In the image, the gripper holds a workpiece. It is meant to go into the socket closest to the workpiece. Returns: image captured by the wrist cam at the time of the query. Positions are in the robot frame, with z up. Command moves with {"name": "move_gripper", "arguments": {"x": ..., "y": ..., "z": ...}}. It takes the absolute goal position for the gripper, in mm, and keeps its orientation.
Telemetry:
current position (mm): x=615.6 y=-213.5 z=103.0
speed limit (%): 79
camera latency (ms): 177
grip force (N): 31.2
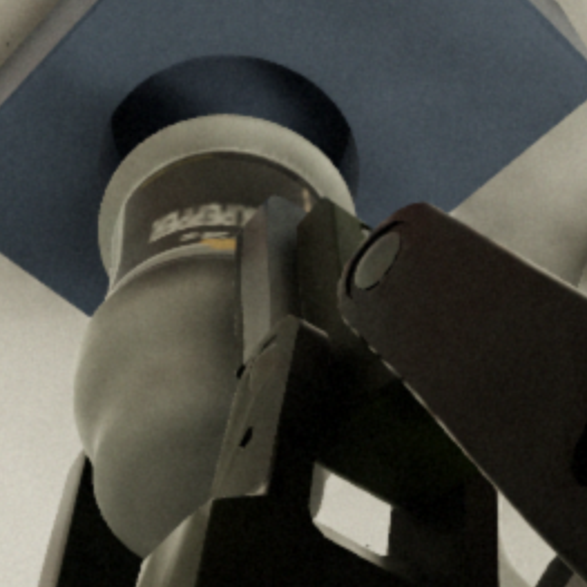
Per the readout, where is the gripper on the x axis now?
615.6 mm

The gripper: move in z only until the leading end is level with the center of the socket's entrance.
{"name": "move_gripper", "arguments": {"x": 615.6, "y": -213.5, "z": 83.0}}
